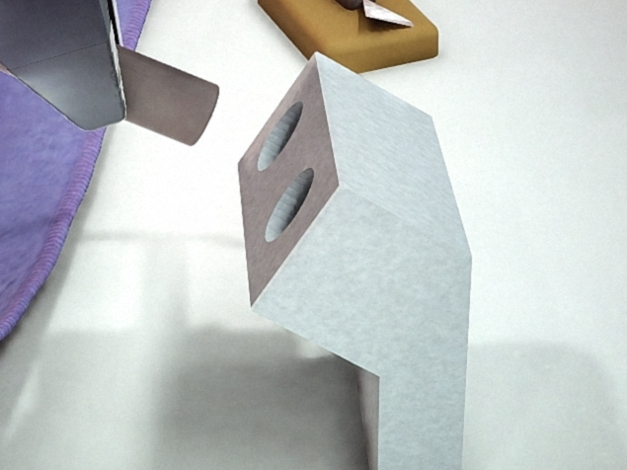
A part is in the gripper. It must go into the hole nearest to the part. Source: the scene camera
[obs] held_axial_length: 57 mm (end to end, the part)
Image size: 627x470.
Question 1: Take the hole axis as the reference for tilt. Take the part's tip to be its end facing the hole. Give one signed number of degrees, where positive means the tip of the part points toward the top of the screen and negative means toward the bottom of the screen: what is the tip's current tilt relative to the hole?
7

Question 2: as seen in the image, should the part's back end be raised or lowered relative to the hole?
it should be raised.

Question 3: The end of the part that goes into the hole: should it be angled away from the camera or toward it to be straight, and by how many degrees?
Away from the camera, 2°

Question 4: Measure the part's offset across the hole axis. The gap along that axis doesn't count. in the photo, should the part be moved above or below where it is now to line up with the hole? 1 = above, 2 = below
1

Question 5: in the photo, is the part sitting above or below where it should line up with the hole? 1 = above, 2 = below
2

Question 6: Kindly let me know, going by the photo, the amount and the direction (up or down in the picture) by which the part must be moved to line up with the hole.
Up, 4.3 mm
